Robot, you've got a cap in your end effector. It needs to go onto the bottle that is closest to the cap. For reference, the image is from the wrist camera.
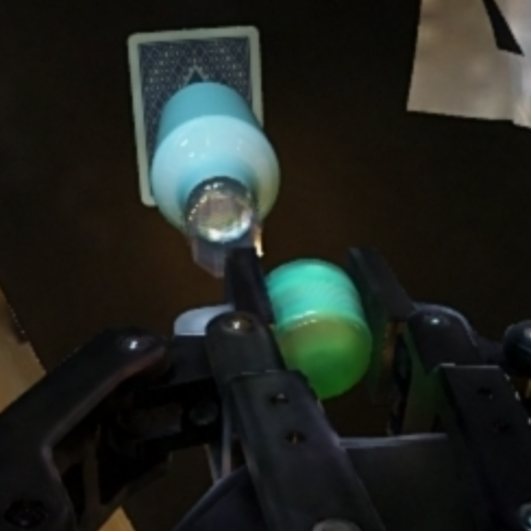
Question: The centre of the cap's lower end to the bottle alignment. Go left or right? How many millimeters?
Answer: 15 mm left

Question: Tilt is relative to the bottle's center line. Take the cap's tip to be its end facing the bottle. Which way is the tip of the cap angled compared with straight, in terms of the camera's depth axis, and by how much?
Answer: Toward the camera, 8°

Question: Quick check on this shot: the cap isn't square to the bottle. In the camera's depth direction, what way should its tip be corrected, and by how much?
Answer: Away from the camera, 8°

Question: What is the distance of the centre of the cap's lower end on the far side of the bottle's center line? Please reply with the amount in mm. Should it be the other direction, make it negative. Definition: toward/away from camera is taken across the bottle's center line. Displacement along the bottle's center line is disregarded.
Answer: 5

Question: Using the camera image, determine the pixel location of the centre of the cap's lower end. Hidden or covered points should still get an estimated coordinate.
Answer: (304, 306)

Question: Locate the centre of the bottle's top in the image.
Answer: (226, 244)

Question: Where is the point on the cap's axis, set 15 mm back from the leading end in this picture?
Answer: (314, 344)

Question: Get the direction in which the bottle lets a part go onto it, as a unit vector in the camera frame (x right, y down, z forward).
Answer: [0.04, -0.41, 0.91]

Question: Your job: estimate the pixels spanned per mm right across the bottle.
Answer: 3.6

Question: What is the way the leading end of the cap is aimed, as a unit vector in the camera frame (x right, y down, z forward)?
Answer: [0.02, -0.53, 0.85]

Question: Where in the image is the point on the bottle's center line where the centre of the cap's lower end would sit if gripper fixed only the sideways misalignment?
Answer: (235, 303)

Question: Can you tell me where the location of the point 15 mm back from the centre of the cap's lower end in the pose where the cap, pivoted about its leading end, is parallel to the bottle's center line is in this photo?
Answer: (314, 336)
